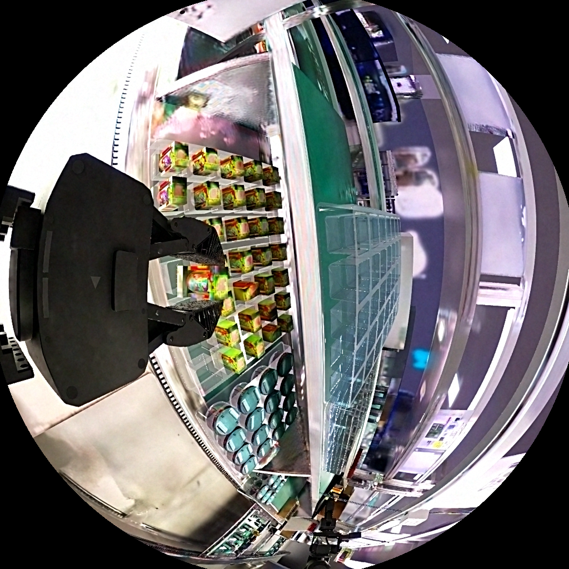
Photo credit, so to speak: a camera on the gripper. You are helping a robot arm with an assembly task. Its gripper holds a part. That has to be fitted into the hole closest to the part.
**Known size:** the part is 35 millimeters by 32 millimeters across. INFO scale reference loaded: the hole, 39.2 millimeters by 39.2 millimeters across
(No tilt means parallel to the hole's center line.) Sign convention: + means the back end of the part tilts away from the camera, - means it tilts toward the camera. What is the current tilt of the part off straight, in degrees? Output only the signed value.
+10

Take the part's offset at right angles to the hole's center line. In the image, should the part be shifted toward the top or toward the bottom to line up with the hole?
Toward the top

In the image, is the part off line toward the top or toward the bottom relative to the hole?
Toward the bottom

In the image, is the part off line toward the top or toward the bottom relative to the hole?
Toward the bottom

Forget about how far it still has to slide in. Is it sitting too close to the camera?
Yes

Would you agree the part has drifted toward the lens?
Yes

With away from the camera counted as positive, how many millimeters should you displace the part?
6.2 mm

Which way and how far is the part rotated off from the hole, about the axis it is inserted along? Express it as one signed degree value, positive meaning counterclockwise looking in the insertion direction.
-14°
